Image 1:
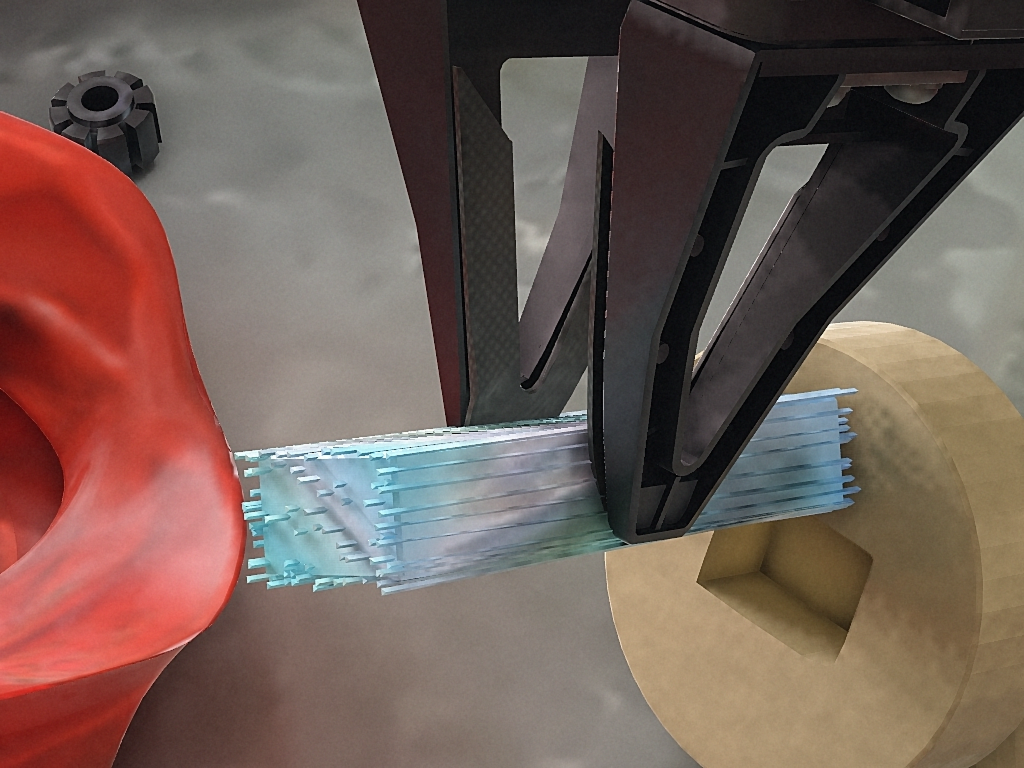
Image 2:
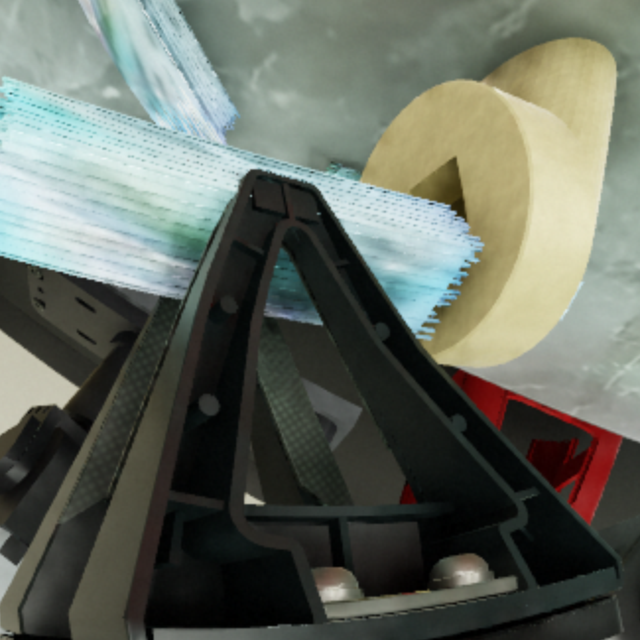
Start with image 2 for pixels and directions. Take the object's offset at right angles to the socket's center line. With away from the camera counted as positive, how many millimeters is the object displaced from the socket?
-13 mm
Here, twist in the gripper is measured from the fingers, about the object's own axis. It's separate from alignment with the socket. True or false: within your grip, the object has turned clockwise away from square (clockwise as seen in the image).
False
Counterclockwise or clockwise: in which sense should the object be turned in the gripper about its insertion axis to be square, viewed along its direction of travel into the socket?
Clockwise
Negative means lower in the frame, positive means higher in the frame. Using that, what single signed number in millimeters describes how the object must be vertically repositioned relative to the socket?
+12 mm
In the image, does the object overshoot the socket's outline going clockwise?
No.
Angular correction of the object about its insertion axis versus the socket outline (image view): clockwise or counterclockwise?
clockwise
